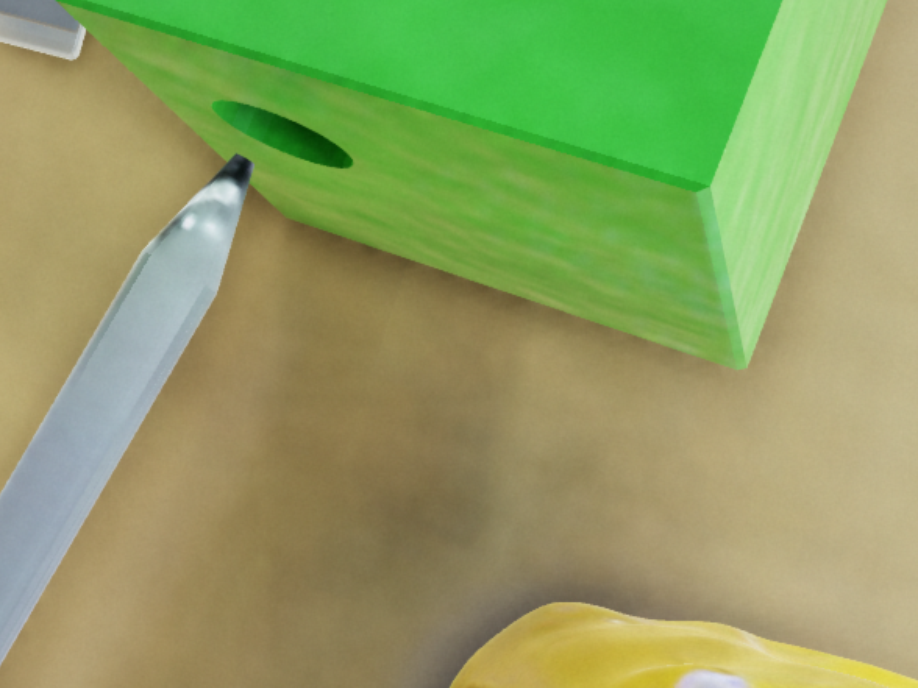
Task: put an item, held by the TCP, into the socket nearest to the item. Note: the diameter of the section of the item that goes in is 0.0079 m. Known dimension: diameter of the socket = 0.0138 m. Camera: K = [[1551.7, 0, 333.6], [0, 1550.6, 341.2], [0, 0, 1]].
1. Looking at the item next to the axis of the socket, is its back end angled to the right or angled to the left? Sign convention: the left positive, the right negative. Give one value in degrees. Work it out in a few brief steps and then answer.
Leading end at (245, 158)
30 mm back along its center line: (81, 444)
If it were straight, that would be at (115, 463)
The difference has a component of 39.0 px to the left
At about 11.18 px/mm, that's 39.0 / 11.18 = 3.5 mm
Its back end leans asin(3.5 / 30) = 7° that way, so its leading end points to the right
Answer: 7

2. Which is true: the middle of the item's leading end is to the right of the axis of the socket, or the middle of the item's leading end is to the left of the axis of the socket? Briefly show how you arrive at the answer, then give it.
Leading end at (245, 158), socket at (282, 135)
Gap along the axis ≈ 2.8 mm
Pushed straight in, it lands at (256, 131)
Its miss has a component of 25.2 px to the left
Scale that way ≈ 11.07 px/mm
Offset = 25.2 / 11.07 = 2.3 mm
Answer: left

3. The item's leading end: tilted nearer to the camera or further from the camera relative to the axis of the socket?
nearer

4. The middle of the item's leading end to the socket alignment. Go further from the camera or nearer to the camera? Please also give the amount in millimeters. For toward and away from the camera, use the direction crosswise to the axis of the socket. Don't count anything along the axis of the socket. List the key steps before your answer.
Leading end at (245, 158), socket at (282, 135)
Gap along the axis ≈ 2.8 mm
Pushed straight in, it lands at (256, 131)
Its miss has a component of 6.6 px further from the camera
Scale that way ≈ 2.34 px/mm
Offset = 6.6 / 2.34 = 2.8 mm
Answer: 2.8 mm nearer

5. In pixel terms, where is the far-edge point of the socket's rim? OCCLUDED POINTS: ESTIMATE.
(275, 149)

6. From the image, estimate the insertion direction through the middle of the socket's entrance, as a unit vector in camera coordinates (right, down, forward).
[0.38, -0.92, 0.10]

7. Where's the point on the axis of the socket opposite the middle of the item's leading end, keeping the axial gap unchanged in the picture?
(270, 163)
